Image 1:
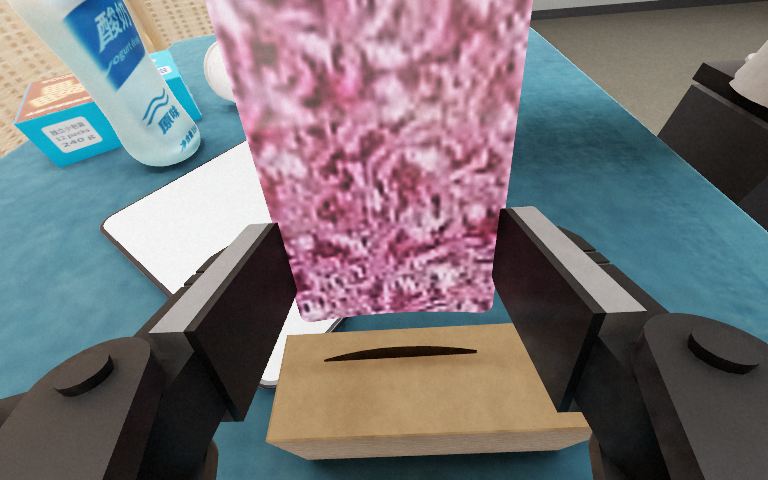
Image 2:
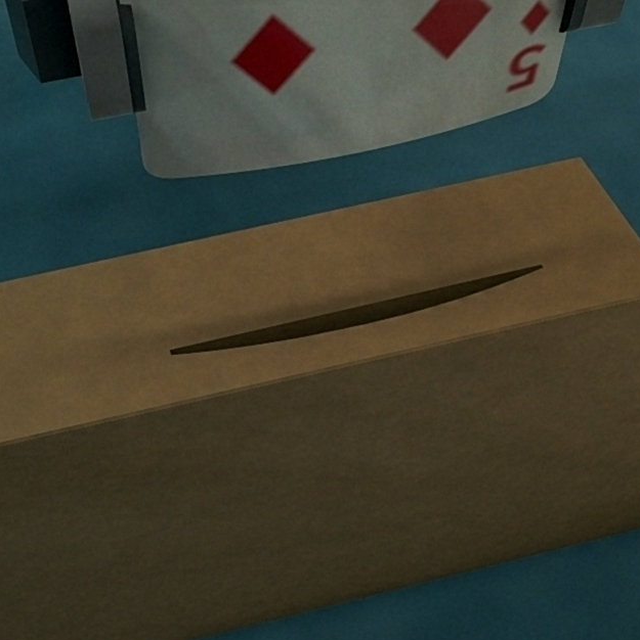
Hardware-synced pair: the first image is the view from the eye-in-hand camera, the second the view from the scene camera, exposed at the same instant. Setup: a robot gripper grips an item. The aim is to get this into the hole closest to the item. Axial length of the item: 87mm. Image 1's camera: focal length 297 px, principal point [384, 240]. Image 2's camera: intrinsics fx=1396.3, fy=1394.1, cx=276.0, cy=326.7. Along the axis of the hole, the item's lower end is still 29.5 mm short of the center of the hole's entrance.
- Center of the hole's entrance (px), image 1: [399, 352]
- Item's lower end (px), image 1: [395, 315]
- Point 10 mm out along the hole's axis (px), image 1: [399, 341]
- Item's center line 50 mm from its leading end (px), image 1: [382, 143]
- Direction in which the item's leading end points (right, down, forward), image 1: [0.08, 0.86, 0.50]
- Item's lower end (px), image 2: [354, 144]
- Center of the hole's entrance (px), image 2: [362, 315]
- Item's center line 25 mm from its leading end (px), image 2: [363, 10]
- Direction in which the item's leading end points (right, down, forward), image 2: [0.01, 0.51, 0.86]
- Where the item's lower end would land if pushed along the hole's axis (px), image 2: [365, 313]
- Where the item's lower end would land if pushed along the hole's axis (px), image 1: [398, 352]

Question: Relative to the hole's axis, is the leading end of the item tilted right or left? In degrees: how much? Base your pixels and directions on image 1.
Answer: 0 degrees

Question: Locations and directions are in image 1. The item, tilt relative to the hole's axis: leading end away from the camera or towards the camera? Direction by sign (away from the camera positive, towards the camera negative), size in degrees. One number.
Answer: -18

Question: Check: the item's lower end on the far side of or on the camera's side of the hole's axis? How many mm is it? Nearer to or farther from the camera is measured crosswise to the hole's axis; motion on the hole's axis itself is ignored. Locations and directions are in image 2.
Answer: Far side, 0.3 mm

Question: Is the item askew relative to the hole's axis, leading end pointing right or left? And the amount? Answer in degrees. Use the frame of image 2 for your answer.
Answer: Left, 5 degrees

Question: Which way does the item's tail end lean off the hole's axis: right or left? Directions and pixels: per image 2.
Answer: Right
